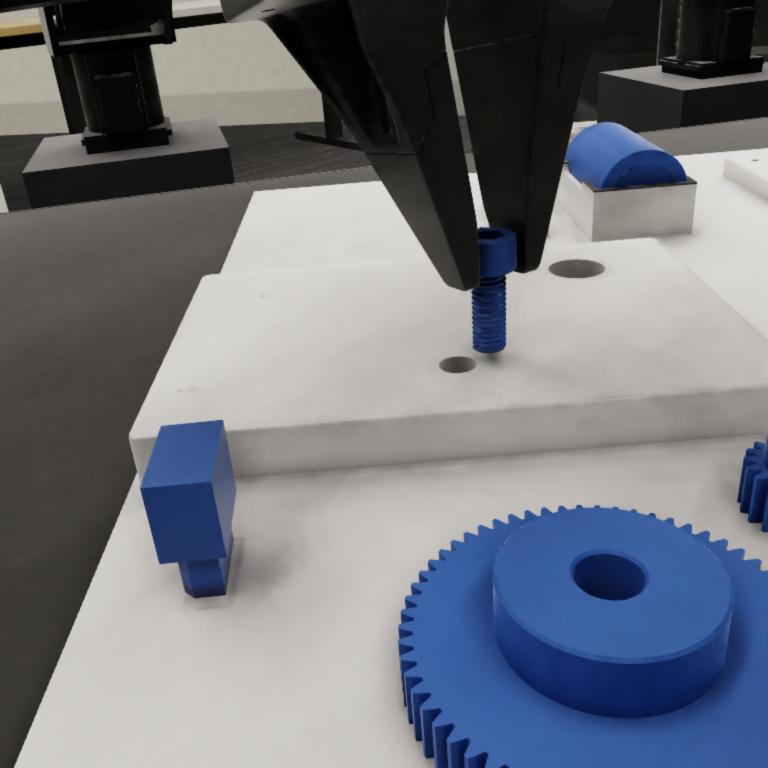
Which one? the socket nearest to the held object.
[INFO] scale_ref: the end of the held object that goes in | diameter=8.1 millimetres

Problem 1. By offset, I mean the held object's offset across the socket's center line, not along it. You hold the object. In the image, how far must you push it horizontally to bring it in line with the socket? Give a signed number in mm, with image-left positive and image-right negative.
+8 mm

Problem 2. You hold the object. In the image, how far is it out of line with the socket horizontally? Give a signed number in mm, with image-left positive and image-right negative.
-8 mm

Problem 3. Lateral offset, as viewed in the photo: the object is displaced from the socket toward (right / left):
Right

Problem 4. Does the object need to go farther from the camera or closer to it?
Closer to the camera, by 3 mm.

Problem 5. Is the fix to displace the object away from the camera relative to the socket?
No
